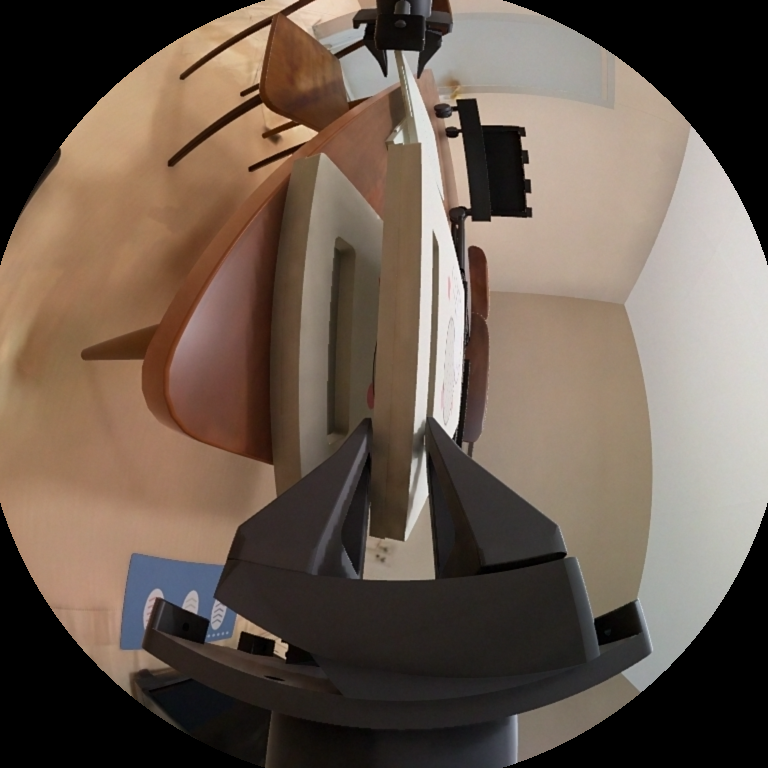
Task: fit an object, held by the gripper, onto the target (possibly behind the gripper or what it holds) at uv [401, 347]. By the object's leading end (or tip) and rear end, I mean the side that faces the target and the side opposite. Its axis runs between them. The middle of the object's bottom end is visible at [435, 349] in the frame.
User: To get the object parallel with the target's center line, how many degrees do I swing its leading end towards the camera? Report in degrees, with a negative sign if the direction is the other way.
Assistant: 0

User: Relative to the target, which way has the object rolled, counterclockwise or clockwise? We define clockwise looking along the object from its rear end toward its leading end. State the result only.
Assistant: Clockwise

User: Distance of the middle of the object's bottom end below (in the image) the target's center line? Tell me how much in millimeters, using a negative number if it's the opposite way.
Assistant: 0.0

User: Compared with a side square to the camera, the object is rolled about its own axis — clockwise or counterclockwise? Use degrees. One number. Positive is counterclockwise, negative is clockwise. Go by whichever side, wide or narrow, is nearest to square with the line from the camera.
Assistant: -4

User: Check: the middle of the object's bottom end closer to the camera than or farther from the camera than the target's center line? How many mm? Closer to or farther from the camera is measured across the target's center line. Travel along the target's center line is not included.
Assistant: Hard to tell from this view: somewhere between 2.0 mm closer and 12.0 mm farther. I'd look again from closer, or from another side.
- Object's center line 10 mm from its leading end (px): [446, 349]

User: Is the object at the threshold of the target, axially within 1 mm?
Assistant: No
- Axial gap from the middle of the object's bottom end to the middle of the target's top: 26.8 mm
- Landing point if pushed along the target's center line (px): [404, 348]
